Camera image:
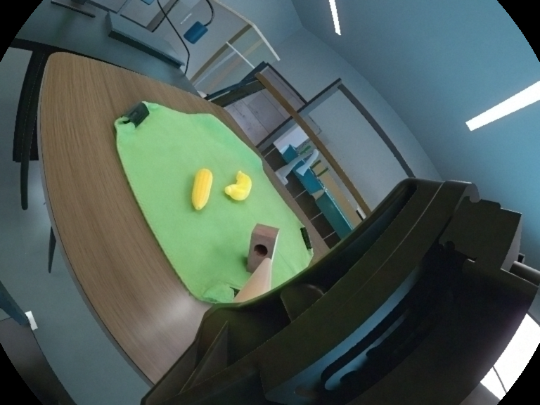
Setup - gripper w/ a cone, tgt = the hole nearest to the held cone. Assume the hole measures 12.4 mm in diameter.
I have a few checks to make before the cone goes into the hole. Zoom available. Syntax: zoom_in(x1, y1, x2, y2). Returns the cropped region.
zoom_in(230, 210, 330, 310)
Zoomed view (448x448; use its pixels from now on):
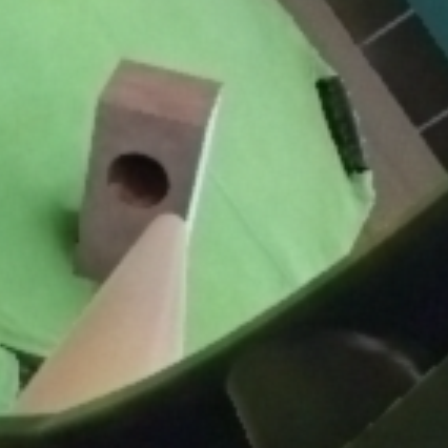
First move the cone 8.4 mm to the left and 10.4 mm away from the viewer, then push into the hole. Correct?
No. Tilt the cone's tail end 16° toward the viewer, pivoting on its leading end. Then make that move, and push it straight in.
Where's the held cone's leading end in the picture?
(173, 218)
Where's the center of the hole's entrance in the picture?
(137, 180)
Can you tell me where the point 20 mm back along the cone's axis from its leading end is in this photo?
(138, 313)
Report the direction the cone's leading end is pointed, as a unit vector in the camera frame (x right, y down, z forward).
[0.27, -0.55, 0.79]
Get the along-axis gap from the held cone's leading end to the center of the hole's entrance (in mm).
21.3 mm
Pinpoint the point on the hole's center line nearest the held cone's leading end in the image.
(109, 244)
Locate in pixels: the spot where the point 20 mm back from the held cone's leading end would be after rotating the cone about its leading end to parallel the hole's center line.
(147, 292)
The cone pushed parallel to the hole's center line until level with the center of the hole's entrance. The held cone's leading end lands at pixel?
(196, 154)
